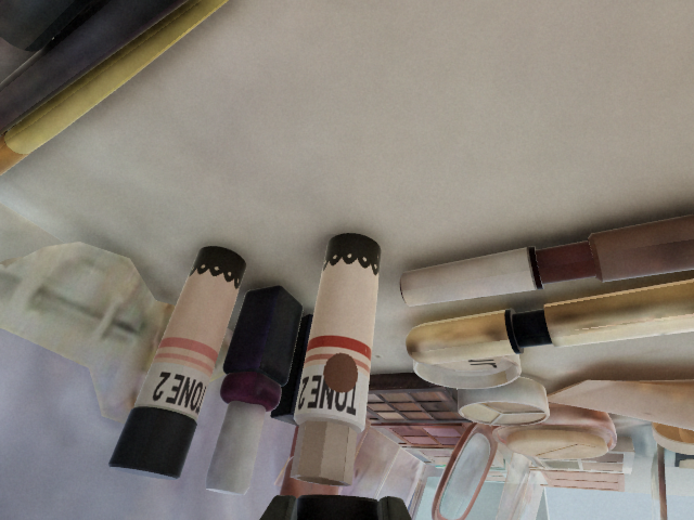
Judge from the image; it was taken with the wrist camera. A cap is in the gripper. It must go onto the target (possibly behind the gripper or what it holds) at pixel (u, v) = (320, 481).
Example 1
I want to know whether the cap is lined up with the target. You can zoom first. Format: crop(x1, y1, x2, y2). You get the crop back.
crop(240, 340, 420, 520)
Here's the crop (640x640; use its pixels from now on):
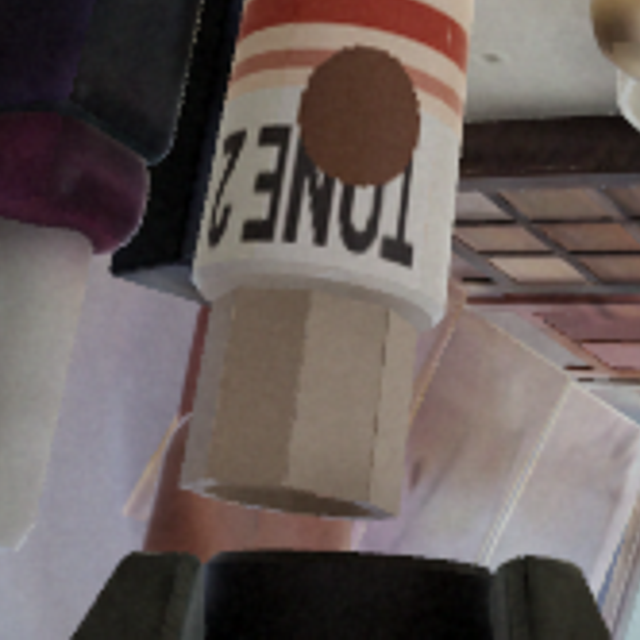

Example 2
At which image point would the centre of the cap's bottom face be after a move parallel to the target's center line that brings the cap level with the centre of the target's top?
x=358, y=509

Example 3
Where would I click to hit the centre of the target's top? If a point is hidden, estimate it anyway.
x=288, y=502

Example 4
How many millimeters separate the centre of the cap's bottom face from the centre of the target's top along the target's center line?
3.2 mm

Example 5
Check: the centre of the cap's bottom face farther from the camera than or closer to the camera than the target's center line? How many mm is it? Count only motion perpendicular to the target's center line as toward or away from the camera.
1.9 mm closer

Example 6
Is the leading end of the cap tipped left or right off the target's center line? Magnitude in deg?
4.6° left

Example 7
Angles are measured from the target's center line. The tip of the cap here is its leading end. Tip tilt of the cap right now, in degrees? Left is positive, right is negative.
+4.6°

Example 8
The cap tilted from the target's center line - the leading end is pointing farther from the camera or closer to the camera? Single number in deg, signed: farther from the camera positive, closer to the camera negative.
-0.6

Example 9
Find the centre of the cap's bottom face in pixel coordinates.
x=351, y=563

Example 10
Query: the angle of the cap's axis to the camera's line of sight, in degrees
86.1

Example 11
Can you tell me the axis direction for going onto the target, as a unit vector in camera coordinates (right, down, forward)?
[0.12, -0.81, 0.57]

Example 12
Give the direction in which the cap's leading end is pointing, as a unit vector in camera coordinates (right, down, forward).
[0.04, -0.83, 0.56]

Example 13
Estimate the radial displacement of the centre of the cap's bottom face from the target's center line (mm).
5.2
